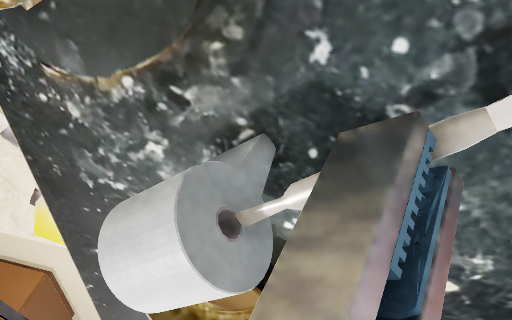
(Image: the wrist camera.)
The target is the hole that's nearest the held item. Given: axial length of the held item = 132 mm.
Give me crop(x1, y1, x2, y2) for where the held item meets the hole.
crop(190, 160, 320, 290)
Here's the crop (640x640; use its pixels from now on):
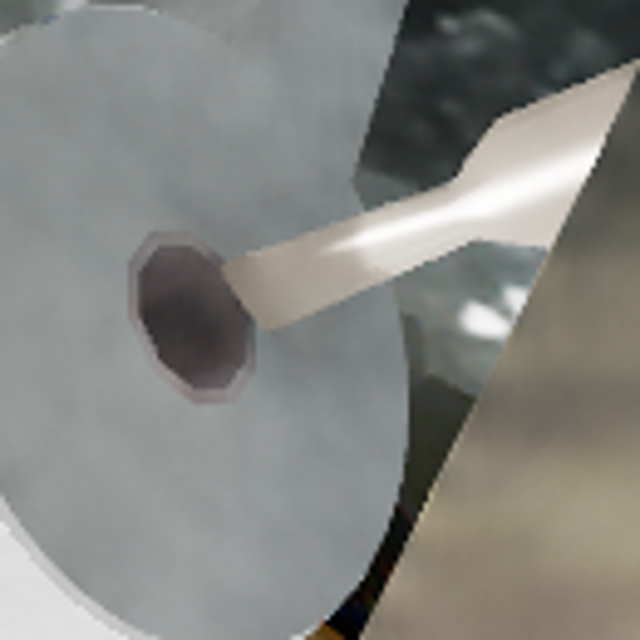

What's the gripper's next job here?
Tilt the held item's tail end 6° towards the camera, pivoting on its leading end. Shift the held item 0.0015 m towards the camera. Then slide it straight in.
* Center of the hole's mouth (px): [193, 316]
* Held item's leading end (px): [244, 298]
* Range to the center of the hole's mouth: 15.7 cm
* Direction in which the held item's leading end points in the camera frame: [-0.78, 0.37, 0.51]
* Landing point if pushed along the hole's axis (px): [207, 312]
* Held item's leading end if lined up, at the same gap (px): [230, 303]
